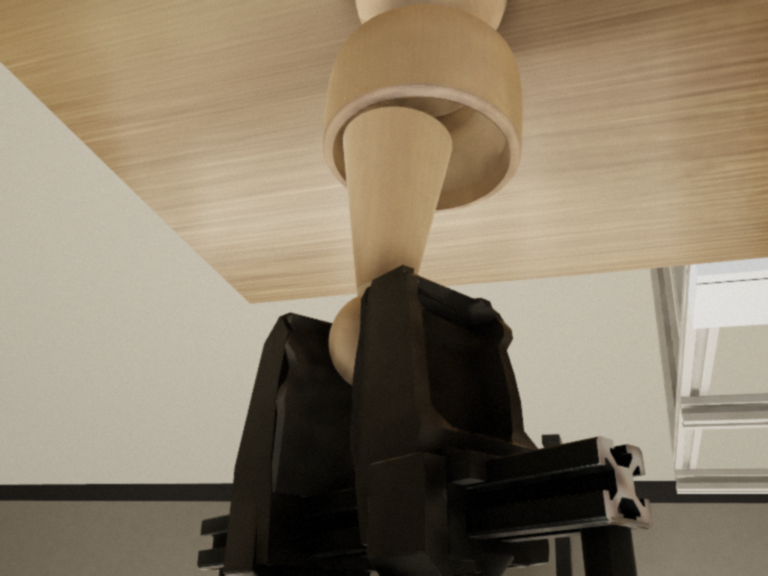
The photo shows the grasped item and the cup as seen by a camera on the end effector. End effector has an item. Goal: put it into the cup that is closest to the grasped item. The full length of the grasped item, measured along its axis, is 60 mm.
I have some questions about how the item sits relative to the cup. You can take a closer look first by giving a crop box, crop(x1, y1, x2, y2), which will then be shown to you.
crop(210, 0, 650, 440)
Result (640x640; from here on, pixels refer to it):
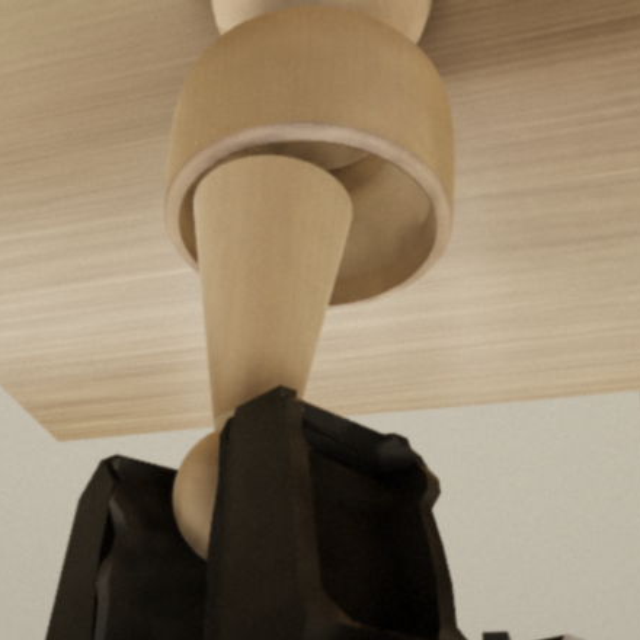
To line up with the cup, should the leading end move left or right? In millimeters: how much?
Right, 5.7 mm
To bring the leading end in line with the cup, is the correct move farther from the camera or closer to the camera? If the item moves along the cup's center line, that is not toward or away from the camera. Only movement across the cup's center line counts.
Farther
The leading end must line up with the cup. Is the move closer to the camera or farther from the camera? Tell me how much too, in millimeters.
Farther, 8.3 mm
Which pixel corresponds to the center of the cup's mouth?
[306, 230]
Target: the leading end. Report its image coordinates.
[272, 208]
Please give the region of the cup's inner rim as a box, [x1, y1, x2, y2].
[180, 138, 436, 304]
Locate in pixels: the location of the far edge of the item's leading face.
[270, 256]
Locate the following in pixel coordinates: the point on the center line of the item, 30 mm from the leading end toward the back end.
[258, 373]
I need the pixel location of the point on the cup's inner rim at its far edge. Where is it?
[299, 304]
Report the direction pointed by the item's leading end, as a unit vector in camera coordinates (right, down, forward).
[0.08, -0.88, 0.47]
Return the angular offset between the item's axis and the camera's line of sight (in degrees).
51 deg
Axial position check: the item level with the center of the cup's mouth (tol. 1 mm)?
No
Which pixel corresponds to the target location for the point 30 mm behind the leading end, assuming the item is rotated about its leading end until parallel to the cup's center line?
[259, 372]
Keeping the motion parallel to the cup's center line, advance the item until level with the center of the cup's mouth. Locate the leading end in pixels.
[273, 194]
